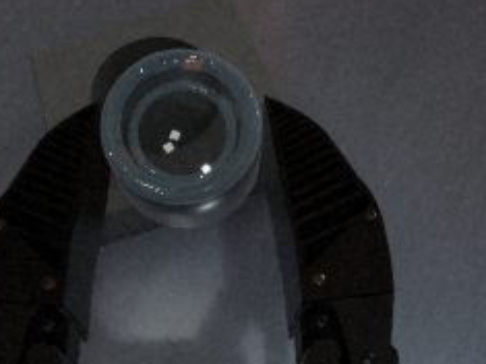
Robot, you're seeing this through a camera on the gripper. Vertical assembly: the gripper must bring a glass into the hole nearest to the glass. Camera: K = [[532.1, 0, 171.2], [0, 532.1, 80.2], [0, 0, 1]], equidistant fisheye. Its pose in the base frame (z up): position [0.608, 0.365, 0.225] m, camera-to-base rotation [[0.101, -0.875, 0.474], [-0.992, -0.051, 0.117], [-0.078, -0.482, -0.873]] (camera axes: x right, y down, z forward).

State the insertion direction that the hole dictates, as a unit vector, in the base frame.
[0.00, 0.00, -1.00]
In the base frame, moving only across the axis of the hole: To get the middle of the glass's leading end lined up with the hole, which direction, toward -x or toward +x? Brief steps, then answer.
Move to the right ≈ -6.9 mm, along [0.28, -0.96, 0.00]
Move away from the viewer ≈ 32.9 mm, along [0.96, 0.28, 0.00]
x: -6.9 × 0.28 + 32.9 × 0.96 = 29.7 mm
=> +x
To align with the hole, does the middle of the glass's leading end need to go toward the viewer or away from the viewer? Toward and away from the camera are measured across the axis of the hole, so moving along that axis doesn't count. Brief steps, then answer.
Lower end at (186, 155), hole at (154, 91)
Gap along the axis ≈ 11.7 mm
Pushed straight in, it lands at (188, 166)
Its miss has a component of 80.1 px toward the viewer
Scale that way ≈ 2.43 px/mm
Offset = 80.1 / 2.43 = 33.0 mm
=> away
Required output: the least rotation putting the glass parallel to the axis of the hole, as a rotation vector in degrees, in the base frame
[-2, 9, 0]
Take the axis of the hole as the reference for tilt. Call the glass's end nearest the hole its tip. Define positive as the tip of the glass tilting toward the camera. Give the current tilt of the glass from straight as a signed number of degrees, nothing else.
-9
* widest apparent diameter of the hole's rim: 132 px
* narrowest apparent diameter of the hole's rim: 116 px
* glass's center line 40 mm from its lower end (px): (181, 124)
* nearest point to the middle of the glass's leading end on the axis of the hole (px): (151, 77)
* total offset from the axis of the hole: 33.6 mm
